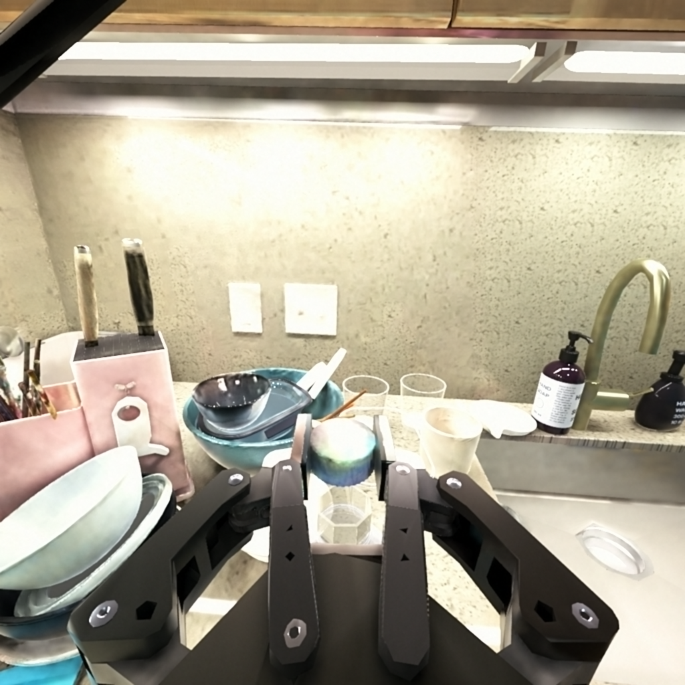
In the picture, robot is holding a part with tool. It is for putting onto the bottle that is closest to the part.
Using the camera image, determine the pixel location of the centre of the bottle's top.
(344, 503)
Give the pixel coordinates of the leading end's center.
(342, 461)
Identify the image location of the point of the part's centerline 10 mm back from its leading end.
(342, 445)
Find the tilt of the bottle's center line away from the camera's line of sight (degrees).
45
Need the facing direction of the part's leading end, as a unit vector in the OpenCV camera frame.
[-0.04, 0.92, 0.39]
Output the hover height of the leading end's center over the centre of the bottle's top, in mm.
18.4
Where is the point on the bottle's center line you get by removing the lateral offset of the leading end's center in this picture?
(345, 474)
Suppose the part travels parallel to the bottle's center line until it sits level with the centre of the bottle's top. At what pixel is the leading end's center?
(340, 489)
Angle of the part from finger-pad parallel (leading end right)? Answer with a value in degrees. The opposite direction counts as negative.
-1
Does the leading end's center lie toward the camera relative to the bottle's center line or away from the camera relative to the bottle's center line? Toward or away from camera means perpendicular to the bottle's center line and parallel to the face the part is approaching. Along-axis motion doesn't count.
away
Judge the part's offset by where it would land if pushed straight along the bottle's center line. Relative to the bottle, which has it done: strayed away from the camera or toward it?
away
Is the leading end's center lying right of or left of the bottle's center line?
left
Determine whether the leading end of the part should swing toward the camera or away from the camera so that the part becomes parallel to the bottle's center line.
toward
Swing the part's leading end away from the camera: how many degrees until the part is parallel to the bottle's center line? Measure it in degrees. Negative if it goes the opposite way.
-4
